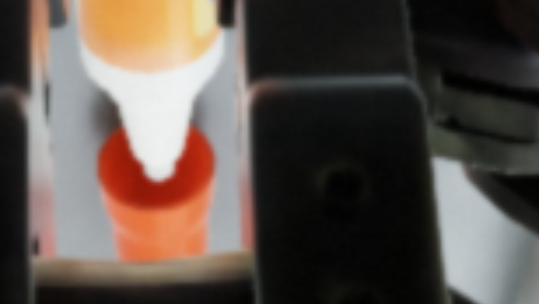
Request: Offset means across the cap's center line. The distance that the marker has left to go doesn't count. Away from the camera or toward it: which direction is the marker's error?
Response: Toward the camera.
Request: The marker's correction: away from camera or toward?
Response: Away from the camera.
